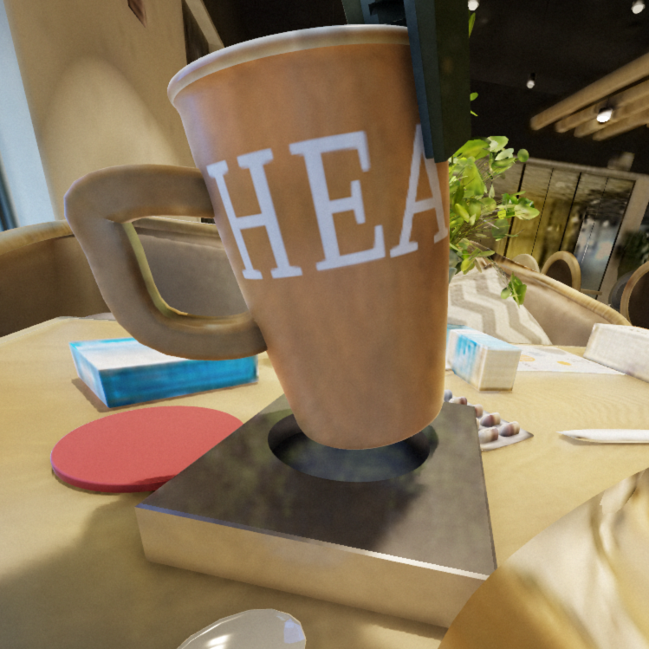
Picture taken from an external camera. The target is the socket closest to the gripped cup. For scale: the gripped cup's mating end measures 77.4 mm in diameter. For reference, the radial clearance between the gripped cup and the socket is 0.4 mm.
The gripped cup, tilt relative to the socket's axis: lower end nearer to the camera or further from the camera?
further

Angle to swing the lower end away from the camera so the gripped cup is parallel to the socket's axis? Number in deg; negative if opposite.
-8

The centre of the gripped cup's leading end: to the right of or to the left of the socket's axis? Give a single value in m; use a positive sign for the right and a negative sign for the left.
0.0086

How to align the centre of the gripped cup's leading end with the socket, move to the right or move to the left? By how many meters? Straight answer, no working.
0.0086 m left

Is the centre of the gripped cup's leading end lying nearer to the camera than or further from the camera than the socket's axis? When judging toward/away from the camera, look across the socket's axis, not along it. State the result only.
further

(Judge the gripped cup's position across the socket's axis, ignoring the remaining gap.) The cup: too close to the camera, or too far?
Too far

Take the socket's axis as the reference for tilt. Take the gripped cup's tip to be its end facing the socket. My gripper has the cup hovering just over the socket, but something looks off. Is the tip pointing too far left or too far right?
Too far right.

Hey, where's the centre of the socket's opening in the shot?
(351, 436)

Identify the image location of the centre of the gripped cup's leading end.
(370, 407)

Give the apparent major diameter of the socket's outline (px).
162

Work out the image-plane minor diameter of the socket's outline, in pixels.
75

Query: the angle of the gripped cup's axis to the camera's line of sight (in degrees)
60

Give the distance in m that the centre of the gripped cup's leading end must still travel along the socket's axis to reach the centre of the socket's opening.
0.0102 m

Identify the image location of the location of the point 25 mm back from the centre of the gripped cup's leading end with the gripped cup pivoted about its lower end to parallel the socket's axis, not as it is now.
(375, 360)
